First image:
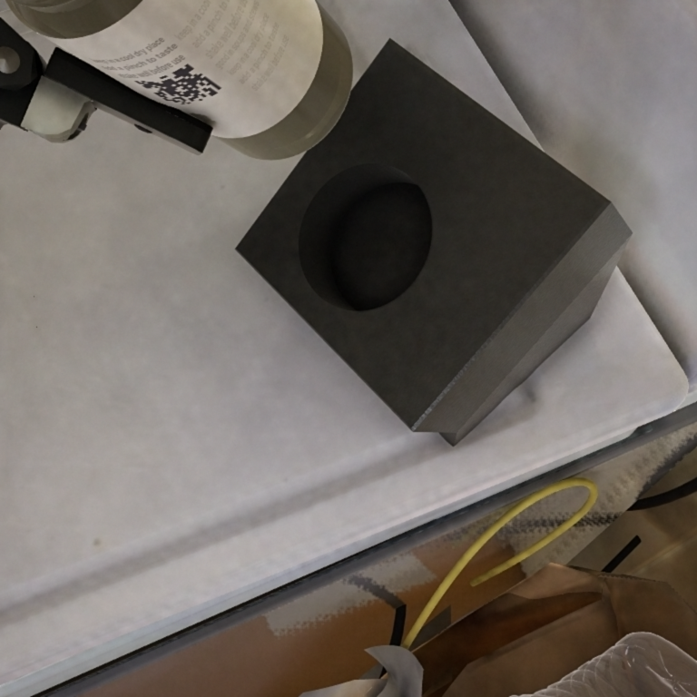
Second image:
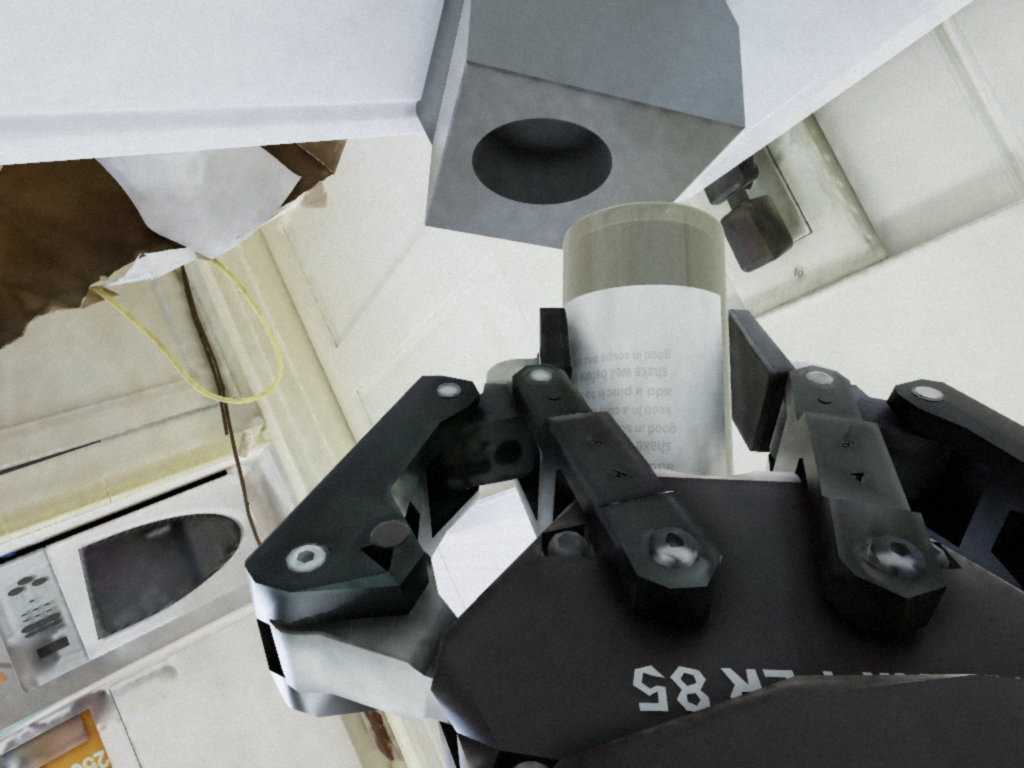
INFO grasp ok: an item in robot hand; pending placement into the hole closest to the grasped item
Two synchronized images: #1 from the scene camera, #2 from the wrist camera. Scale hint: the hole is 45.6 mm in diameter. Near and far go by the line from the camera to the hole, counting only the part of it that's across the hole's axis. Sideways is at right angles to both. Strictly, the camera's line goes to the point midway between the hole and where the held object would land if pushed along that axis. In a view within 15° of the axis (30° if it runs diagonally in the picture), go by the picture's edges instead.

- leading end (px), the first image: (283, 85)
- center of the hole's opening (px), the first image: (362, 236)
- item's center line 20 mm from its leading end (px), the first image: (247, 55)
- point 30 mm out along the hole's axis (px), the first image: (312, 212)
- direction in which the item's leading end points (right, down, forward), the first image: [0.38, 0.07, 0.92]
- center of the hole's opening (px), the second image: (541, 166)
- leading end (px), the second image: (641, 234)
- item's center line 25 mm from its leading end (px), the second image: (642, 321)
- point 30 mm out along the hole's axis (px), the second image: (538, 248)
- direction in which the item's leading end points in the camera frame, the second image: [0.02, -0.98, 0.17]
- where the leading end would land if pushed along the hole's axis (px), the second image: (640, 123)
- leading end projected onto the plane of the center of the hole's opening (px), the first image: (344, 129)

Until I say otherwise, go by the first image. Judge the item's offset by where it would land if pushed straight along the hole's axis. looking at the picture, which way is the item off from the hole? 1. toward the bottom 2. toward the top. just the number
2

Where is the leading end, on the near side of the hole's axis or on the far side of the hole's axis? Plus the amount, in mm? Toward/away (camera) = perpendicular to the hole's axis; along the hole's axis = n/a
far side, 25.1 mm

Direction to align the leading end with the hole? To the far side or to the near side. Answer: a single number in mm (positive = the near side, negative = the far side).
25.1
